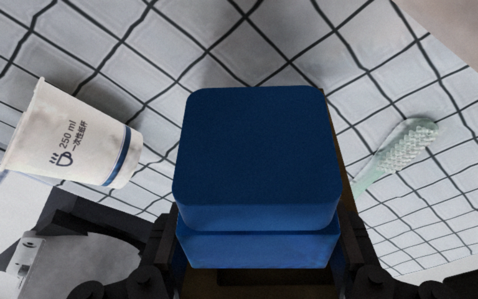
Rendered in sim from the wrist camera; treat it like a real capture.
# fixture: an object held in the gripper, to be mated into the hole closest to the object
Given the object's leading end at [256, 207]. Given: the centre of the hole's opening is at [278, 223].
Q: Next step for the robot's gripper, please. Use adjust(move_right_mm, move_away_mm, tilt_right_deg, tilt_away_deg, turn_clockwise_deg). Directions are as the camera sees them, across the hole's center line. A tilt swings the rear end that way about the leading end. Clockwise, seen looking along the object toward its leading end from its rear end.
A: adjust(12.5, 2.2, 1, 3, -2)
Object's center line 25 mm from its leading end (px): [256, 181]
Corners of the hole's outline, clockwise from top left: [220, 176], [327, 174], [353, 284], [216, 286]
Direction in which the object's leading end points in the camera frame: [0.05, 0.62, 0.78]
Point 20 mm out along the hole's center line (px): [281, 204]
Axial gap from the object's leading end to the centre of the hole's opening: 0.018 m
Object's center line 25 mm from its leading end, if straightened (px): [257, 179]
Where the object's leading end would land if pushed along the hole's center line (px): [256, 224]
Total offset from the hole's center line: 0.013 m
